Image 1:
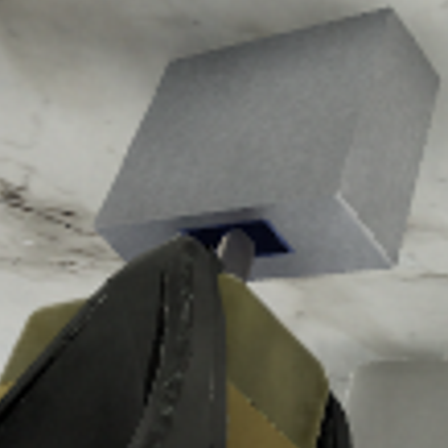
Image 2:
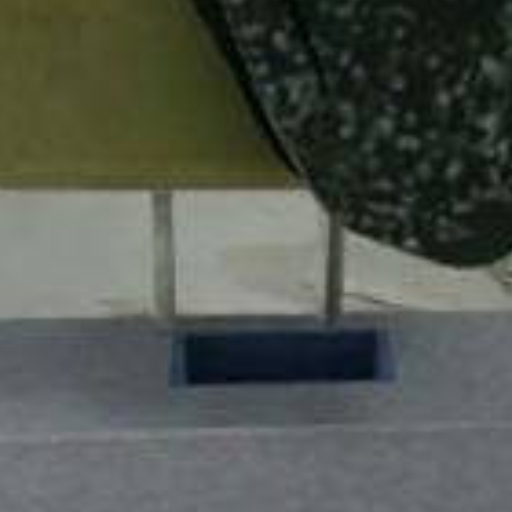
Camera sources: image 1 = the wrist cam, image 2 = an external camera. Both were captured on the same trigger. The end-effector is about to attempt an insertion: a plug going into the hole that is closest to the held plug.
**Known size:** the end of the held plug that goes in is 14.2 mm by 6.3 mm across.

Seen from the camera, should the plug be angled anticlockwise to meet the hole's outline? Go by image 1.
No

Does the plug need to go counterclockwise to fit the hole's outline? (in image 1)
No

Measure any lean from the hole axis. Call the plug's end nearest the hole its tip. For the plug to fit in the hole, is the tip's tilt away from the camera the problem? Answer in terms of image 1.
Yes

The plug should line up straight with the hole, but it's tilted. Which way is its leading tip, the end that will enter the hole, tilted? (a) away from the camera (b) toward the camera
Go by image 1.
a

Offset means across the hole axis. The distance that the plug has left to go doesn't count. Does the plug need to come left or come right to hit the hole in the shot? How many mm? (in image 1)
Right, 3.5 mm

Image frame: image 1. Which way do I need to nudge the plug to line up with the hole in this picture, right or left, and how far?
Right, 3.5 mm
